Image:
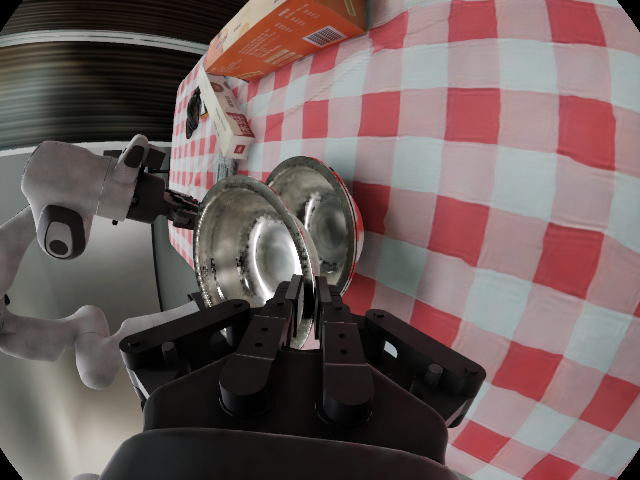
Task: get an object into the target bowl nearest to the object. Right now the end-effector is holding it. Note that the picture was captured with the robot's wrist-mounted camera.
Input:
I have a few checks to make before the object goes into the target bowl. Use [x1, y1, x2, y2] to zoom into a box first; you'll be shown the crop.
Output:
[200, 150, 500, 450]
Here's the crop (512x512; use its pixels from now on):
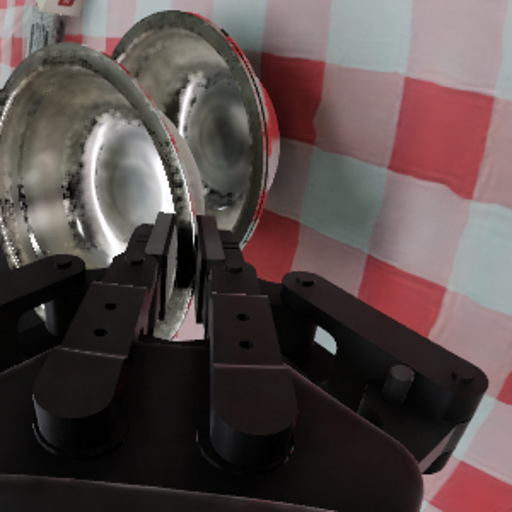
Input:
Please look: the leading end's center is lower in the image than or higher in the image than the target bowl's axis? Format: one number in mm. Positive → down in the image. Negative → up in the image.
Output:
20.9
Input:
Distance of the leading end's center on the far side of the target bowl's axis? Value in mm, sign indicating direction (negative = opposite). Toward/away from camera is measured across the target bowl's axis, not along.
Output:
-1.9
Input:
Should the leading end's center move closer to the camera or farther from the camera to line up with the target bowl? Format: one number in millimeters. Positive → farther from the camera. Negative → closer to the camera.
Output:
1.9
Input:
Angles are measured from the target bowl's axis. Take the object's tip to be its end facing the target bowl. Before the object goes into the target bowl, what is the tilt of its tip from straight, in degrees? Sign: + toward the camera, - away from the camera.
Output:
-11°
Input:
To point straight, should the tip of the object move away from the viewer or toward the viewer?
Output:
toward
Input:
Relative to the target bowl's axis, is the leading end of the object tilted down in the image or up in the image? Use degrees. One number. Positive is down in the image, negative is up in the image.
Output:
-3
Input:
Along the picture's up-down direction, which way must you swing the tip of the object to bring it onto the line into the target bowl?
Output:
Downward
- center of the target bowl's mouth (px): (161, 144)
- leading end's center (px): (137, 190)
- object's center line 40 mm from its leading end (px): (70, 209)
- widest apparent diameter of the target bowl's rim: 238 px
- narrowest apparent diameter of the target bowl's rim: 148 px
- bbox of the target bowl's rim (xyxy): [101, 23, 250, 260]
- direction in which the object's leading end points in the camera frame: [0.58, -0.13, 0.80]
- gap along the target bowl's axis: 19.0 mm
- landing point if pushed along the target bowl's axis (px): (169, 185)
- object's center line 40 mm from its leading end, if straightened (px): (60, 204)
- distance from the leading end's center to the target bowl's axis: 21.0 mm
